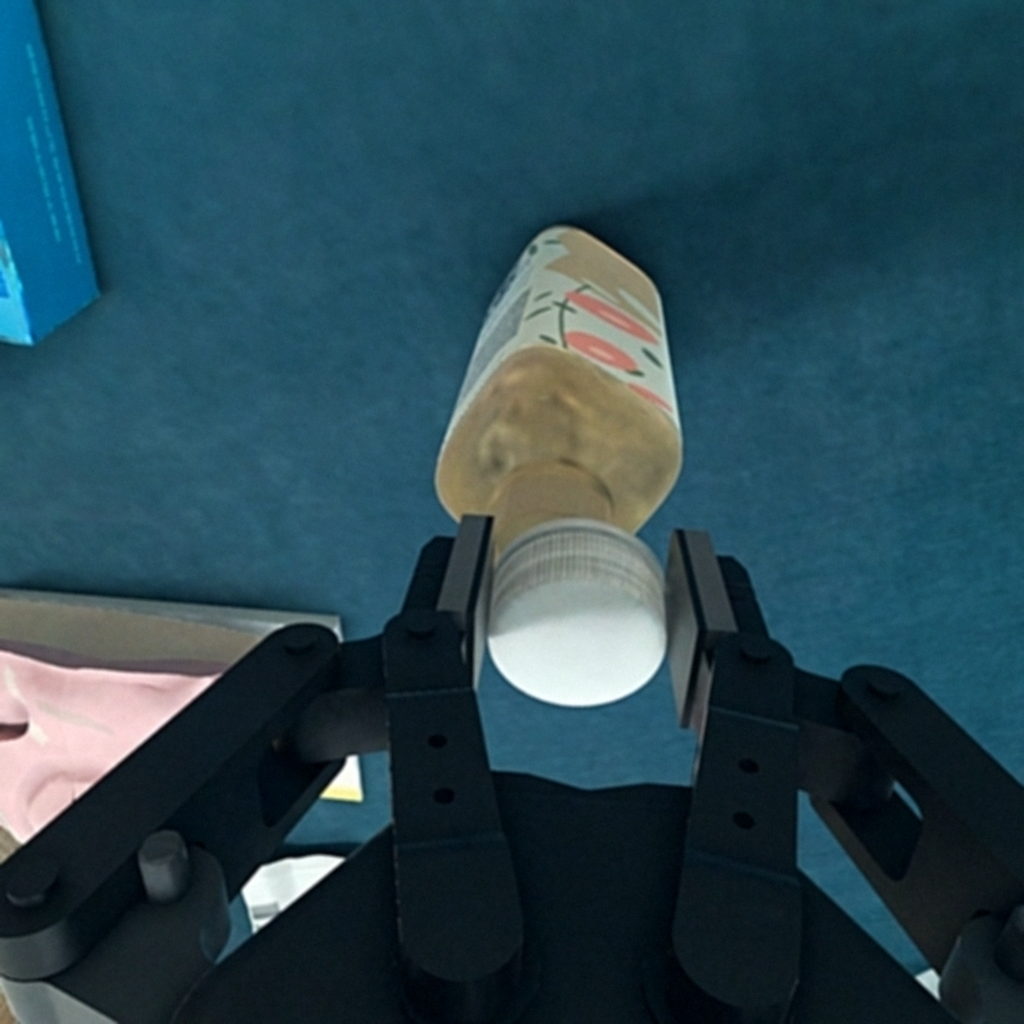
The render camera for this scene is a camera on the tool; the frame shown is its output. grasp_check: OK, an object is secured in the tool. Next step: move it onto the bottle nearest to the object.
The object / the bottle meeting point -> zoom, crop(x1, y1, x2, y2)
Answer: crop(450, 290, 840, 680)
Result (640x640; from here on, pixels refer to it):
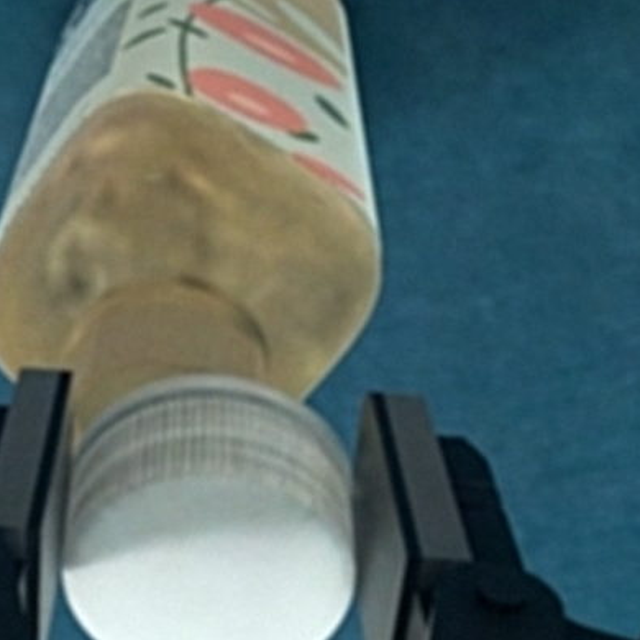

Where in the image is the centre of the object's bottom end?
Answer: (208, 488)

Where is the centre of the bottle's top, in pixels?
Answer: (158, 452)

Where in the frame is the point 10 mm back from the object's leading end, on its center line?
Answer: (208, 538)

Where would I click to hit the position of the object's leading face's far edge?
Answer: (199, 590)

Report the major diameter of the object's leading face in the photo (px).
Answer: 283

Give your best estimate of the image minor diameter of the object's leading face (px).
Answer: 217

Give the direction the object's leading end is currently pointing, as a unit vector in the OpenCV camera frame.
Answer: [0.07, -0.57, 0.82]

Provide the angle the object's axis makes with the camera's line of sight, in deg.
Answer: 40

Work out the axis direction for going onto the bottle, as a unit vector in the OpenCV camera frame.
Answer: [0.09, -0.54, 0.84]

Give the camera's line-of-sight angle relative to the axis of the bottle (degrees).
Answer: 37

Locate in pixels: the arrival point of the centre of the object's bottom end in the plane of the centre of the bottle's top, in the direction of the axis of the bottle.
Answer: (211, 434)

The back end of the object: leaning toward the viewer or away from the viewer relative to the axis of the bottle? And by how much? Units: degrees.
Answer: 2° away

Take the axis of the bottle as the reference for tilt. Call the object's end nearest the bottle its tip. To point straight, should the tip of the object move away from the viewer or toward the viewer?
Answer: away

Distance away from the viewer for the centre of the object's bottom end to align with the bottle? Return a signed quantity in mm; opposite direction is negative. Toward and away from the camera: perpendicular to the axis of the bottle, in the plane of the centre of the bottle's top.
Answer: 4

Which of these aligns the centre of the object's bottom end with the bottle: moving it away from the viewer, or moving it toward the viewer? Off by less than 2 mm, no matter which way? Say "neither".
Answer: away

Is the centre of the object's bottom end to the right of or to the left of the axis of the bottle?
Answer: right

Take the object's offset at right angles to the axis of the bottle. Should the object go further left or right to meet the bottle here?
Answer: left

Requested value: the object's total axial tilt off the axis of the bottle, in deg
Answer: 2
